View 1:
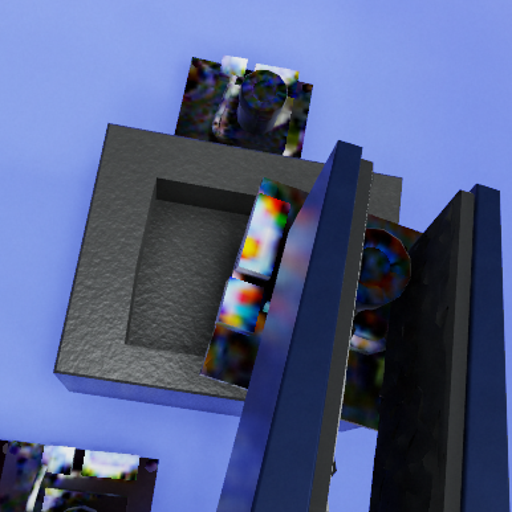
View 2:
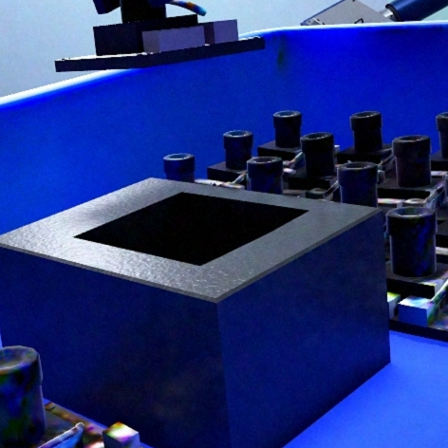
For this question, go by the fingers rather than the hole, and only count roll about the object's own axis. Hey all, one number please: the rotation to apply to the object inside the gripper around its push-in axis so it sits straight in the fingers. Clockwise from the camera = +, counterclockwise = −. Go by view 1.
-2.6°
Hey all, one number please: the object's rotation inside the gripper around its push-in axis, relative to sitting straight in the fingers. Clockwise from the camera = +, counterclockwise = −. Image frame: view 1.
2.6°
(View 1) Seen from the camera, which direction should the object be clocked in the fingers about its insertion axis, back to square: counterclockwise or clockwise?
counterclockwise
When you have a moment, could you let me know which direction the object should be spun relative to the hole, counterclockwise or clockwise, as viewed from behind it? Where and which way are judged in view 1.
Counterclockwise
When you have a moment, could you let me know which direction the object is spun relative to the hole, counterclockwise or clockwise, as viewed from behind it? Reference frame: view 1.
Clockwise
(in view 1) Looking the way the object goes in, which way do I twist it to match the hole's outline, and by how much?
Counterclockwise, 8.5°
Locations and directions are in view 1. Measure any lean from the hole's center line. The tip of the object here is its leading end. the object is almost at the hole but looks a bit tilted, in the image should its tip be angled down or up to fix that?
its tip should be angled down.
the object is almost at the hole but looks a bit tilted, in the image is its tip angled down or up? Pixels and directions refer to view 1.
its tip is angled up.
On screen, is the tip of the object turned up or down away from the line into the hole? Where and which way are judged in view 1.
up
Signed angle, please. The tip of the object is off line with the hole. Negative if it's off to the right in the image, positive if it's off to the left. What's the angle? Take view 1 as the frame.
2.2°
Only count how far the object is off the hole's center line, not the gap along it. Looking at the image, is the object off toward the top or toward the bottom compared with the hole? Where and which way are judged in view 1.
It's off toward the bottom of the image.
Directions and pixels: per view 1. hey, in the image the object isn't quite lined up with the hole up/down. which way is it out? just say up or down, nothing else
down
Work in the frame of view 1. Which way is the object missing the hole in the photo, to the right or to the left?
It's missing it to the right.
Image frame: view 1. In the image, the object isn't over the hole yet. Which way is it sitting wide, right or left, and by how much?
Right, 15.6 mm
